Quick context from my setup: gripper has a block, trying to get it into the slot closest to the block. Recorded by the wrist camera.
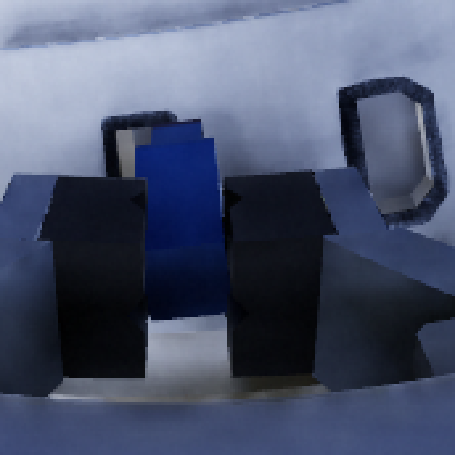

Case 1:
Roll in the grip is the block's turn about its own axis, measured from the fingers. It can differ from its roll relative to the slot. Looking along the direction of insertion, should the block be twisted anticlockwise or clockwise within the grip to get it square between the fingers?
clockwise

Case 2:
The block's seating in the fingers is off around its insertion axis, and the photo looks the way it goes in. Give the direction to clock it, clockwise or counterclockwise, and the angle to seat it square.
clockwise, 7°

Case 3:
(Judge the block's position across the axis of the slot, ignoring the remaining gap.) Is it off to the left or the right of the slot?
right

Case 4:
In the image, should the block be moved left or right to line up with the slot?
Left

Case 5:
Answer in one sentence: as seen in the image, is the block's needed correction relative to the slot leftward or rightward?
Its needed correction is leftward.

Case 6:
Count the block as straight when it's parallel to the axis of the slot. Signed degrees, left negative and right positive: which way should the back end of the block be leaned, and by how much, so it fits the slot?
-11°

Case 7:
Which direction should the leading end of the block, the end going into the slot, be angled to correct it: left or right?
right

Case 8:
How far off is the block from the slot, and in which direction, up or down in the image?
3.8 mm up

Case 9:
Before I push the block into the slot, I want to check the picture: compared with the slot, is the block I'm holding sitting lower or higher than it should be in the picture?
higher

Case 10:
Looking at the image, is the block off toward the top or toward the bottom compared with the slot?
It's off toward the top of the image.

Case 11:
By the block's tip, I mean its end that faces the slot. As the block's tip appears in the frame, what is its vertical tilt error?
Tip tilted up
